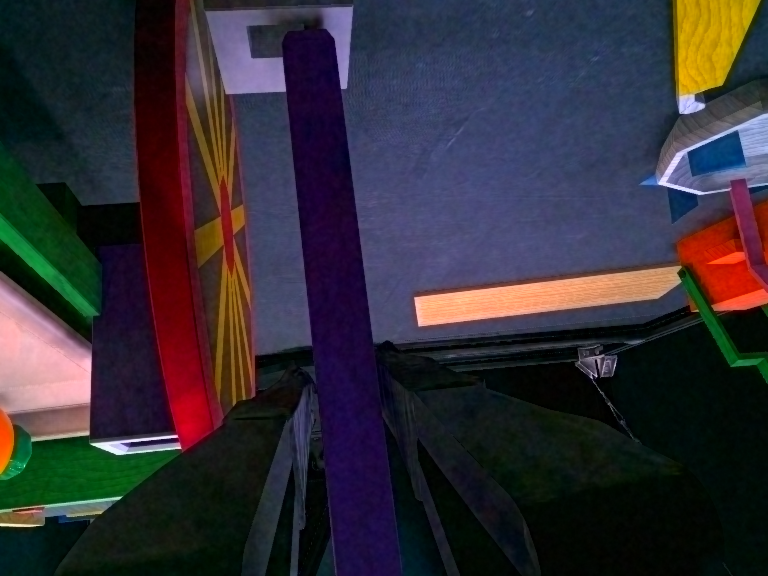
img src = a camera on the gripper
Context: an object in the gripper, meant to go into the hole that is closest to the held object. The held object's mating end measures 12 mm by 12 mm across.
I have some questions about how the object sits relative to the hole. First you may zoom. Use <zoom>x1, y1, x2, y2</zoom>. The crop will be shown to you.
<zoom>210, 20, 470, 280</zoom>
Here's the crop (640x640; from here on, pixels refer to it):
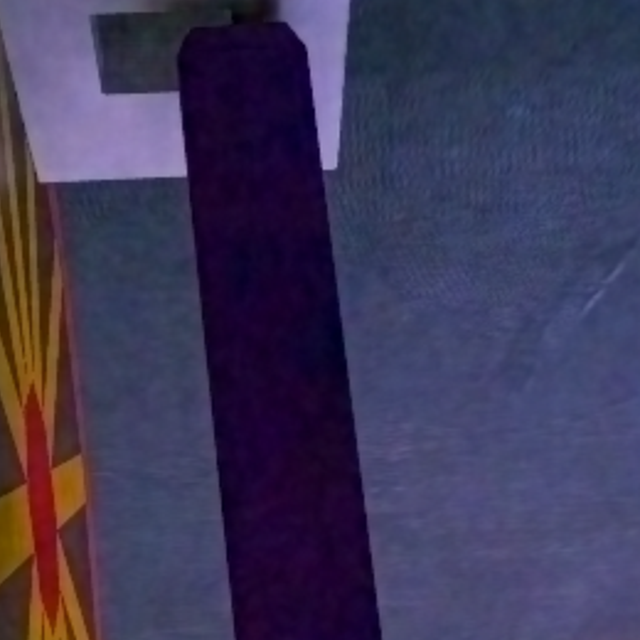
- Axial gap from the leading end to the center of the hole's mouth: 3 mm
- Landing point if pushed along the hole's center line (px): [237, 25]
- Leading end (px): [239, 52]
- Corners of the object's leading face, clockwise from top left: [181, 22], [292, 14], [293, 81], [189, 88]
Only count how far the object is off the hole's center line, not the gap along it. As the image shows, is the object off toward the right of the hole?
Yes
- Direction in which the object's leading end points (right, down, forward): [-0.13, -0.96, 0.27]
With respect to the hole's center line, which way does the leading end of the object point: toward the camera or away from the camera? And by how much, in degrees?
Away, 2°
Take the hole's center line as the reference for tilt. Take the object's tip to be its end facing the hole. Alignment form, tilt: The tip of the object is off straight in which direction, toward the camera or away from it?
The tip is off straight by 2° away from the camera.
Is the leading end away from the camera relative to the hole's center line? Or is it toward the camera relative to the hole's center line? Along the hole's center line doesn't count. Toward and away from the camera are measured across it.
Toward
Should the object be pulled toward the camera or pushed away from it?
pushed
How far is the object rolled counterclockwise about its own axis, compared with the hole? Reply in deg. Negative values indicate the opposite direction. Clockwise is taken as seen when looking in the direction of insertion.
1
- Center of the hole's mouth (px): [164, 53]
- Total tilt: 2°
